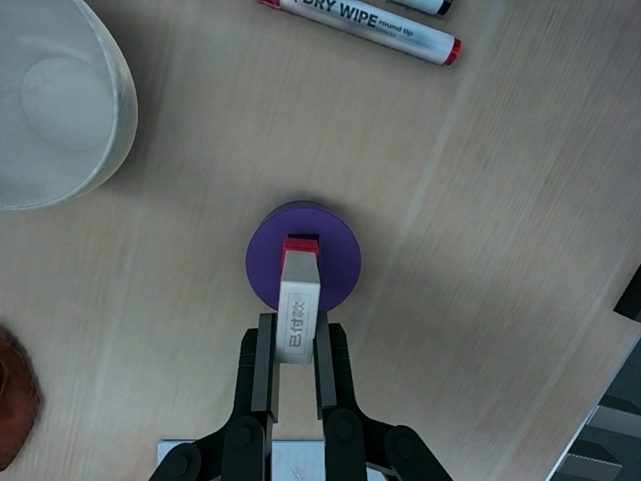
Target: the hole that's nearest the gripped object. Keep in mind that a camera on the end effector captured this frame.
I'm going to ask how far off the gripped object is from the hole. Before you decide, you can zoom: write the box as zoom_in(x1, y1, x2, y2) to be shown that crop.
zoom_in(220, 170, 400, 350)
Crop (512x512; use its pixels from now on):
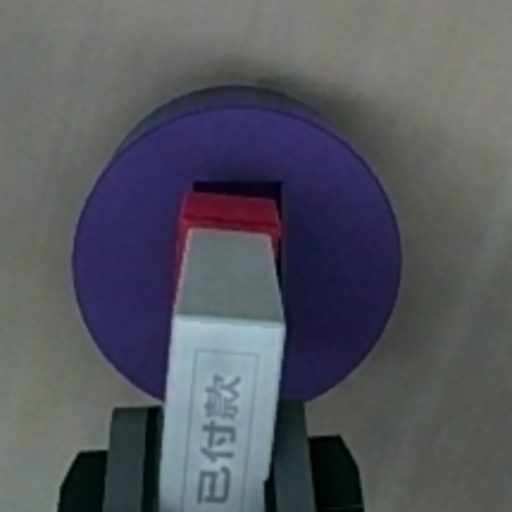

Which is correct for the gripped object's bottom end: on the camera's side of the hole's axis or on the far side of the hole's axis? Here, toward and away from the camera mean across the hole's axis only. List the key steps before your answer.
Leading end at x=222, y=283, hole at x=239, y=269
Gap along the axis ≈ 13.9 mm
Pushed straight in, it lands at x=221, y=262
Its miss has a component of 8.6 px towards the camera
Scale that way ≈ 4.24 px/mm
Offset = 8.6 / 4.24 = 2.0 mm
So: camera's side

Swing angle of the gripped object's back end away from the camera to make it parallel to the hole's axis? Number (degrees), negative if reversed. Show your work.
Leading end at x=222, y=283
50 mm back along its center line: x=219, y=387
If it were straight, that would be at x=223, y=395
The difference has a component of 7.7 px towards the camera
At about 6.04 px/mm, that's 7.7 / 6.04 = 1.3 mm
Its back end leans asin(1.3 / 50) = 1° that way, so its leading end points away from the camera
So: 1

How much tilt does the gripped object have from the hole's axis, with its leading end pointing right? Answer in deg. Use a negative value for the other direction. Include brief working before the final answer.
Leading end at x=222, y=283
50 mm back along its center line: x=219, y=387
If it were straight, that would be at x=223, y=395
The difference has a component of 3.6 px left
At about 6.63 px/mm, that's 3.6 / 6.63 = 0.5 mm
Its back end leans asin(0.5 / 50) = 1° that way, so its leading end points right
So: 1

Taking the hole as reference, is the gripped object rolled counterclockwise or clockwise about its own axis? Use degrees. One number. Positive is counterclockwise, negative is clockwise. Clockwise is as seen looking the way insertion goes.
-6

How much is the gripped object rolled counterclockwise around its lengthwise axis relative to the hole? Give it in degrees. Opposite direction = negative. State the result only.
-6
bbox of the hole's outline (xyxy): [190, 181, 287, 354]
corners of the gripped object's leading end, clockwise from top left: x=185, y=190, x=275, y=198, x=256, y=370, x=170, y=364
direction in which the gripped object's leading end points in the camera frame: [-0.06, -0.22, 0.97]
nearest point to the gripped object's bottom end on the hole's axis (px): x=240, y=291
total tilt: 2°
